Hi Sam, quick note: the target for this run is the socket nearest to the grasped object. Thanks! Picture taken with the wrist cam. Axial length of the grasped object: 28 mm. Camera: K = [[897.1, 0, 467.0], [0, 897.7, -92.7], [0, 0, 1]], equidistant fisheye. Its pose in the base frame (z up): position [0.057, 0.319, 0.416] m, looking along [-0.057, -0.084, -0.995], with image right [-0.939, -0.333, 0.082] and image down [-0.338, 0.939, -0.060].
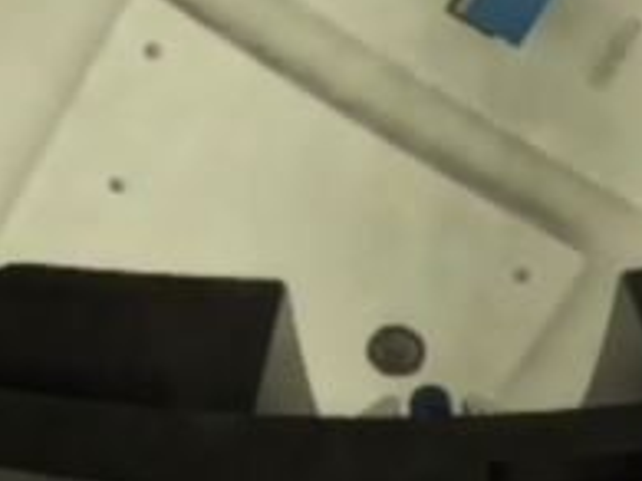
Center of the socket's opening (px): (396,351)
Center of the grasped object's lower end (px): (429,401)
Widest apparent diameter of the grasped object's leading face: 42 px
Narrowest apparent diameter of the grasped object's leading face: 36 px
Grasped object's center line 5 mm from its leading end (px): (430,412)
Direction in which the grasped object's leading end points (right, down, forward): [-0.07, 0.08, 0.99]
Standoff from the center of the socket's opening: 17.7 mm
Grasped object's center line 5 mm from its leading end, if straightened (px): (430,413)
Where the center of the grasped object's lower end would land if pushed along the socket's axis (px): (426,364)

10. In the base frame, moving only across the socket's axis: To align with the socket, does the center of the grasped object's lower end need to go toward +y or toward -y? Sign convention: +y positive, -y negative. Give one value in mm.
-0.9

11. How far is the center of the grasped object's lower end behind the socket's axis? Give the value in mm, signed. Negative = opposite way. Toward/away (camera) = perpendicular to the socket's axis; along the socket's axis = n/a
+3.4

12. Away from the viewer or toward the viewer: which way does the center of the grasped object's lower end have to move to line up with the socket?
Toward

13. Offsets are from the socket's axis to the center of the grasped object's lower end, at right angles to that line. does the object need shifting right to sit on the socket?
no

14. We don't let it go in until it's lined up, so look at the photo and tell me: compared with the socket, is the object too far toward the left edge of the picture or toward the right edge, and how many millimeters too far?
Toward the right edge, 6.3 mm

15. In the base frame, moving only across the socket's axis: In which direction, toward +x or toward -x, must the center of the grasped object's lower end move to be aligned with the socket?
+x

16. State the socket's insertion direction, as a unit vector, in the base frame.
[0.00, 0.00, -1.00]

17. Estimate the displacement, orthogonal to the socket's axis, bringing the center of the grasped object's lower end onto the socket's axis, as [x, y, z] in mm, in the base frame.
[7.1, -0.9, 0.0]

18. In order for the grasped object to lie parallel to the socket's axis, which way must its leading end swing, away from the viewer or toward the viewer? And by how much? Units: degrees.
Unclear from this view: somewhere between 23° toward and 10° away. I'd look again from closer, or from another side.

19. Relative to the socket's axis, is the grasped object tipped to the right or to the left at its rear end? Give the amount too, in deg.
Can't tell exactly from this view: probably between 24° left and 5° right. I'd look again from closer, or from another side.
